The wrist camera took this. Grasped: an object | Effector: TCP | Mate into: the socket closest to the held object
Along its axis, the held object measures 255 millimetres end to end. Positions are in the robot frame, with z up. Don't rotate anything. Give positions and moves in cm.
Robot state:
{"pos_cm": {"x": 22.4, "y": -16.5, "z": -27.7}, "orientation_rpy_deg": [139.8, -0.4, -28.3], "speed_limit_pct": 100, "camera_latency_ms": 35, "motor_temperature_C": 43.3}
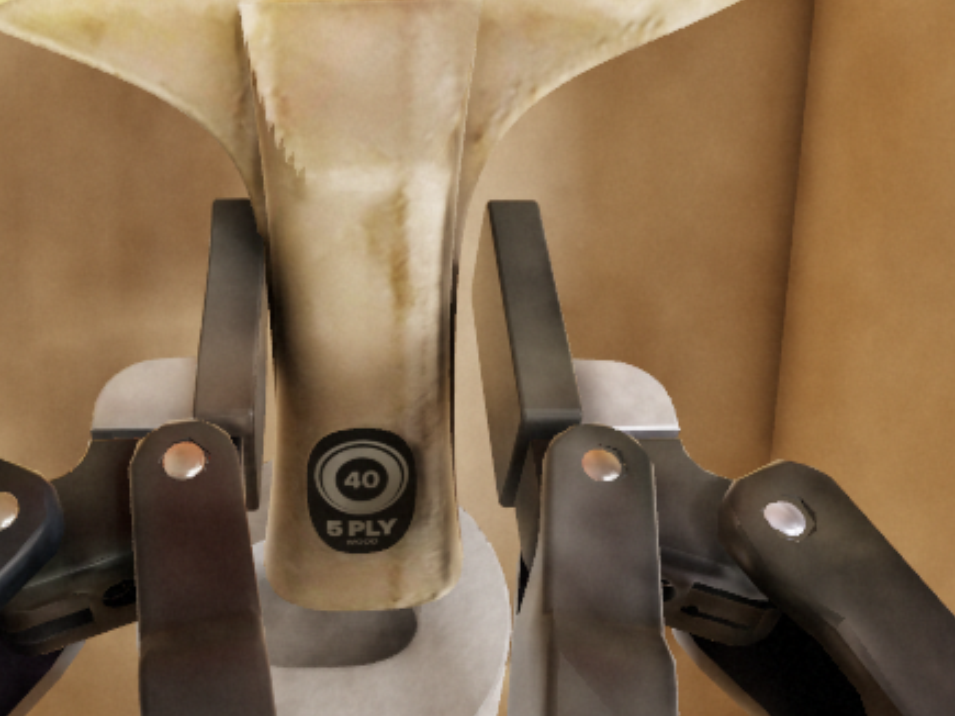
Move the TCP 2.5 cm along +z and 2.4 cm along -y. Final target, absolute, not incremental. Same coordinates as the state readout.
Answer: {"x": 22.4, "y": -18.9, "z": -25.2}
